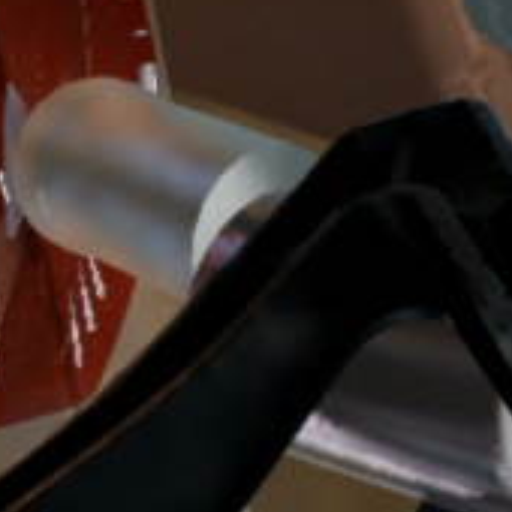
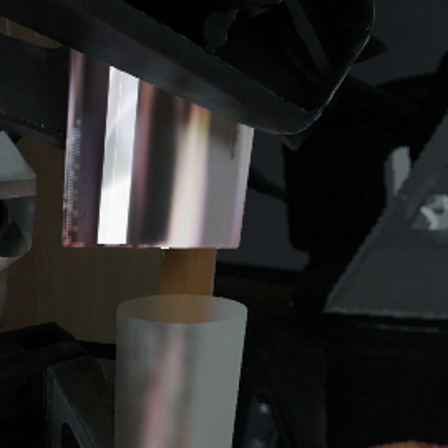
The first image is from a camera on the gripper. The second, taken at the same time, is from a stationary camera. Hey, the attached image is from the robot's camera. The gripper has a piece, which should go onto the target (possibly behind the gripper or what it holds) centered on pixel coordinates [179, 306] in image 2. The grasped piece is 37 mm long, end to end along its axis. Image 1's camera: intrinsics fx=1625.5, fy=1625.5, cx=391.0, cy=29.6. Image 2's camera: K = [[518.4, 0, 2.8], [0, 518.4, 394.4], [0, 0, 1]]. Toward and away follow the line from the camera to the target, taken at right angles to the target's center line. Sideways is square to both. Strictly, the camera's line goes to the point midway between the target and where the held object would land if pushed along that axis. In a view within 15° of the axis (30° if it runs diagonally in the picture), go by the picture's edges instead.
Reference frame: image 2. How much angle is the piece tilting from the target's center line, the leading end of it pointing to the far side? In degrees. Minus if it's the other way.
-8
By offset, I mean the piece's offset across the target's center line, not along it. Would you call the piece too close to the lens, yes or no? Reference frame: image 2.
Yes
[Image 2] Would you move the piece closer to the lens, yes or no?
No
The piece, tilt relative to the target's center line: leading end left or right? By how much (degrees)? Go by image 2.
left, 2°
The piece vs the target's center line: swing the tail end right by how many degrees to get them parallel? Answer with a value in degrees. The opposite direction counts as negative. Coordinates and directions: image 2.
-2
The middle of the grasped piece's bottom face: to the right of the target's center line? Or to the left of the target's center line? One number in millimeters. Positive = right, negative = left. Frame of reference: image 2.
-5
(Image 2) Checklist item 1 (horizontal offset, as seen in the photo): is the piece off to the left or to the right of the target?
Left
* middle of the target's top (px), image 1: [270, 236]
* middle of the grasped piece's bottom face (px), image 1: [286, 314]
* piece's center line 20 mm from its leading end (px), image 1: [447, 352]
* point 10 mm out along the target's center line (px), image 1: [337, 265]
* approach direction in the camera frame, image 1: [-0.66, -0.17, 0.73]
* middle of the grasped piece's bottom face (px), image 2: [146, 247]
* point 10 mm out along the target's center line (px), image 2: [184, 235]
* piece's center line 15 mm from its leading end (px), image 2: [156, 124]
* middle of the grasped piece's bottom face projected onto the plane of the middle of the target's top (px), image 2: [144, 313]
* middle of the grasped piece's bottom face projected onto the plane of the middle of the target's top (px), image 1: [226, 285]
